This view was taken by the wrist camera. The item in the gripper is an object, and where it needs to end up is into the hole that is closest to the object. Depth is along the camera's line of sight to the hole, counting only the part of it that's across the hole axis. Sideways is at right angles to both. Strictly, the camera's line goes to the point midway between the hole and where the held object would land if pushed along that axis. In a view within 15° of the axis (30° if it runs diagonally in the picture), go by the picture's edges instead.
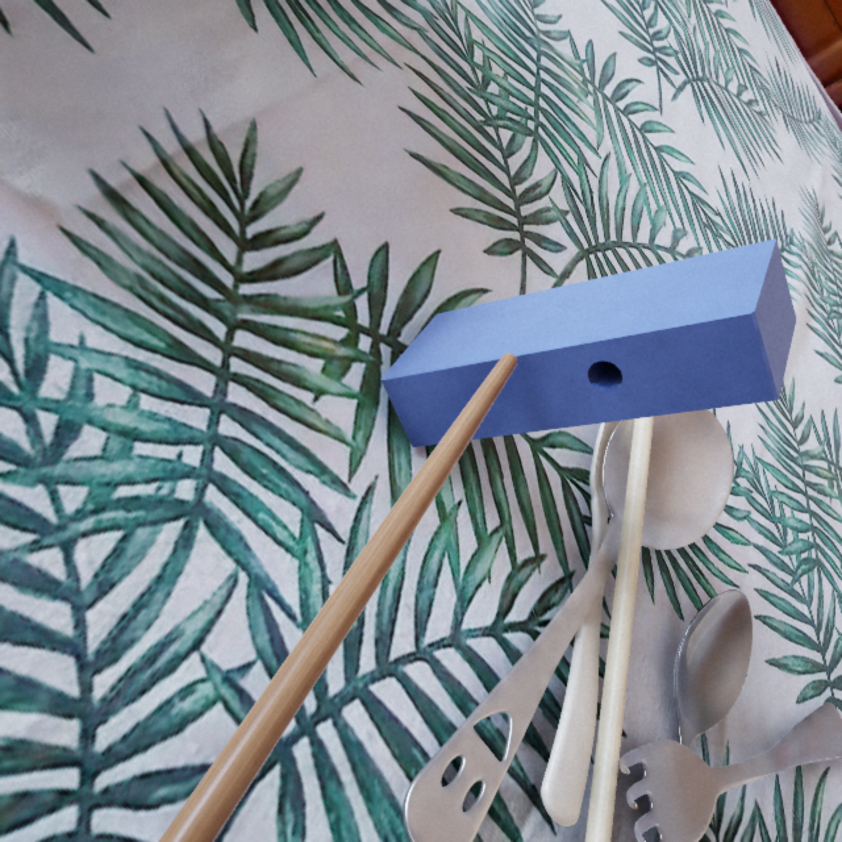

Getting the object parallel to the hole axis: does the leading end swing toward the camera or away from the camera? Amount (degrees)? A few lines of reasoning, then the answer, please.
If it were straight, the object would be seen about 36° from end-on
It's seen about 38° from end-on
Its rear end leans 38 - 36 = 2° away from the camera, so its leading end points toward the camera
Answer: away, 2 degrees
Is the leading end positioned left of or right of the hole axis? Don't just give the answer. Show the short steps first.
Leading end at (511, 358), hole at (604, 376)
Gap along the axis ≈ 3.9 mm
Pushed straight in, it lands at (516, 349)
Its miss has a component of 89.3 px left
Scale that way ≈ 4.71 px/mm
Offset = 89.3 / 4.71 = 19.0 mm
Answer: left
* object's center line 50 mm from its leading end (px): (412, 504)
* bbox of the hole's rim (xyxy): [587, 361, 622, 391]
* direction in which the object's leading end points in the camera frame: [0.41, -0.56, 0.72]
